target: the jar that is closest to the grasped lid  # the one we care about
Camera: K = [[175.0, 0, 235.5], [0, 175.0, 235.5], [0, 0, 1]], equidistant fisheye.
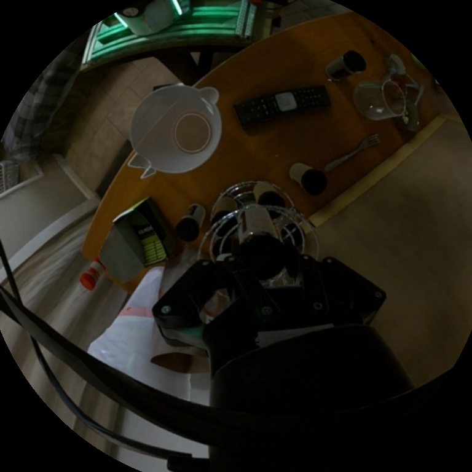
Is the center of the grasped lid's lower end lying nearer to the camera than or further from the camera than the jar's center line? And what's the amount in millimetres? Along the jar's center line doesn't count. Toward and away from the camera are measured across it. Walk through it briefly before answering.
Leading end at (261, 254), jar at (260, 249)
Gap along the axis ≈ 7.9 mm
Pushed straight on, it lands at (260, 249)
Its miss has a component of 0.4 px further from the camera
Scale that way ≈ 0.8 px/mm
Offset = 0.4 / 0.8 = 0.5 mm
So: 0.5 mm further
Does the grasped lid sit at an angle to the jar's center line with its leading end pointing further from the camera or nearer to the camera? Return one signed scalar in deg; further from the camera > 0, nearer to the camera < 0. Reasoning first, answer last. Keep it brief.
If it were straight, the grasped lid would be seen about 38° from end-on
It's seen about 24° from end-on
Its tail end leans 38 - 24 = 14° nearer to the camera, so its leading end points further from the camera
So: 14
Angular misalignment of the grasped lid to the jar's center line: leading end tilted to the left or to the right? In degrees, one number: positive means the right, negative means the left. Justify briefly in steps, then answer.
Leading end at (261, 254)
10 mm back along its center line: (262, 258)
If it were straight, that would be at (262, 260)
The difference has a component of 0.6 px to the right
At about 1.09 px/mm, that's 0.6 / 1.09 = 0.6 mm
Its tail end leans asin(0.6 / 10) = 3° that way, so its leading end points to the left
So: -3
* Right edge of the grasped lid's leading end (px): (283, 248)
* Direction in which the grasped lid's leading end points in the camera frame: [0.00, -0.29, 0.96]
